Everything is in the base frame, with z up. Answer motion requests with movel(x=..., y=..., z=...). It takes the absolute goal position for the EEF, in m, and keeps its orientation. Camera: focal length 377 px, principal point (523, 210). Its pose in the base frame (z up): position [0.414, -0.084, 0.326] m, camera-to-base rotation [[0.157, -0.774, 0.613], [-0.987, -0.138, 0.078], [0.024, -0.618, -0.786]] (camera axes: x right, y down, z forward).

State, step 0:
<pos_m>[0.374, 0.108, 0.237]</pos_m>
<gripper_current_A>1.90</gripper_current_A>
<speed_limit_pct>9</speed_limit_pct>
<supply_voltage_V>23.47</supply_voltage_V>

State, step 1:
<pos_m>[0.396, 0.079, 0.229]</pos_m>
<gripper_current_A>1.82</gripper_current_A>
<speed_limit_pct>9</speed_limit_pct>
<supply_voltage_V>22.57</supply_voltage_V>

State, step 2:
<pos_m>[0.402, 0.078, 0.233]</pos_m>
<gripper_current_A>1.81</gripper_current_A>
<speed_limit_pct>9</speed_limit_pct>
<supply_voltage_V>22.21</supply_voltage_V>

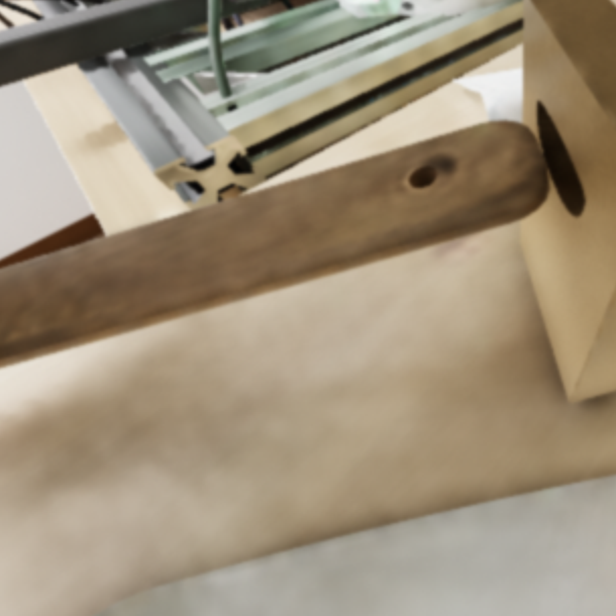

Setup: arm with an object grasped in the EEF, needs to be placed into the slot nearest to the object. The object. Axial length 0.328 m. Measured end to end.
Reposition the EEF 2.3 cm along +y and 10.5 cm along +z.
movel(x=0.402, y=0.101, z=0.338)
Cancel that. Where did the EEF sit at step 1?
[0.396, 0.079, 0.229]
